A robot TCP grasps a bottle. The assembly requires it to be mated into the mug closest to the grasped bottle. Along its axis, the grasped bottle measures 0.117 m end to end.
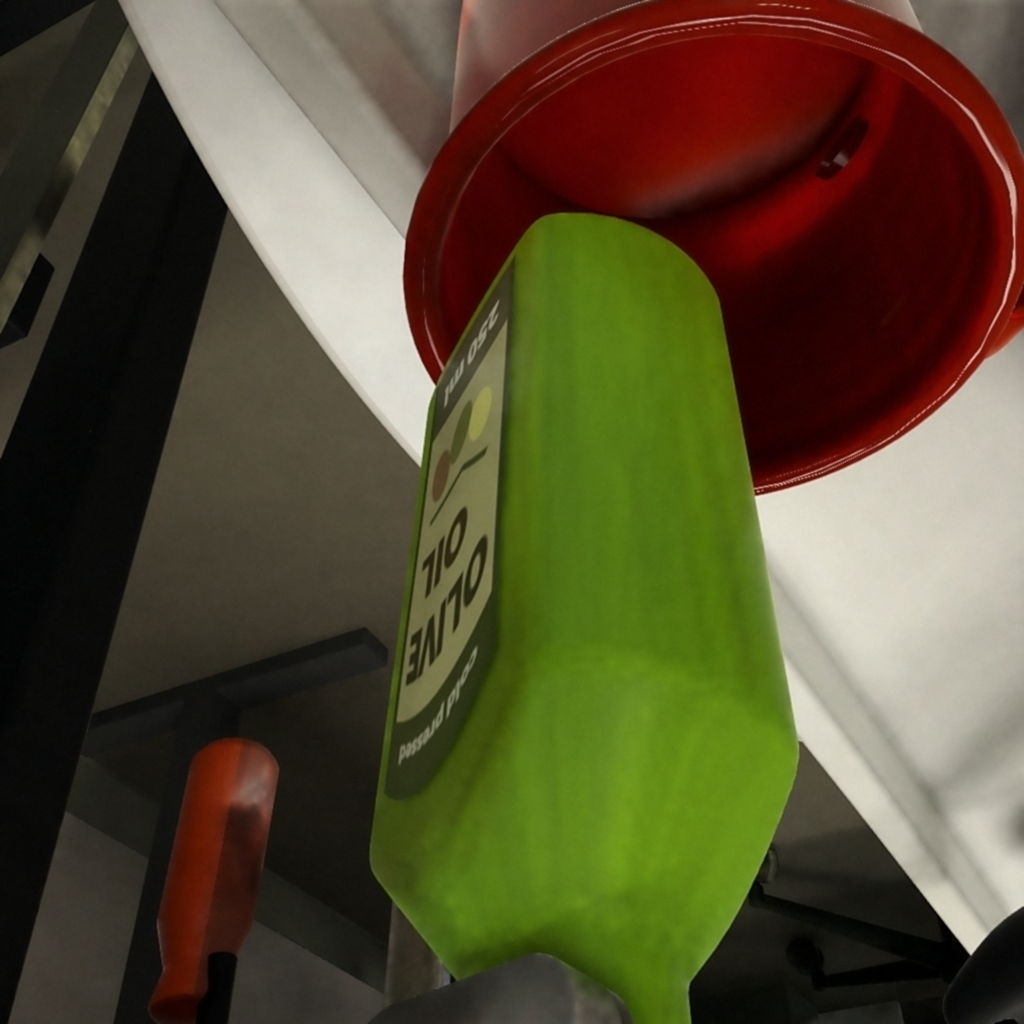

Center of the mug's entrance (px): (706, 301)
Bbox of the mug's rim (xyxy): [432, 35, 996, 489]
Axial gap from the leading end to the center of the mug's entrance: 13.1 mm
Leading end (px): (567, 351)
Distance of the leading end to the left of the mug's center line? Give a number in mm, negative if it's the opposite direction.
20.5
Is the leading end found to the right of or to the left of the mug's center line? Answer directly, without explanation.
Left
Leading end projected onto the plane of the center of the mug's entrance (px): (565, 292)
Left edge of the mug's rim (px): (433, 333)
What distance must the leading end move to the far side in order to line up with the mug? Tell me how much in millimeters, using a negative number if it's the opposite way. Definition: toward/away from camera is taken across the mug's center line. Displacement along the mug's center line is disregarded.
4.8
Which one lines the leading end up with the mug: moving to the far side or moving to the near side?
Far side
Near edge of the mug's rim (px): (695, 38)
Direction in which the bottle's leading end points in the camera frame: [0.03, -0.66, 0.75]
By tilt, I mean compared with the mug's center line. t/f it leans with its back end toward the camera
true
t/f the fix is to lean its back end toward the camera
false
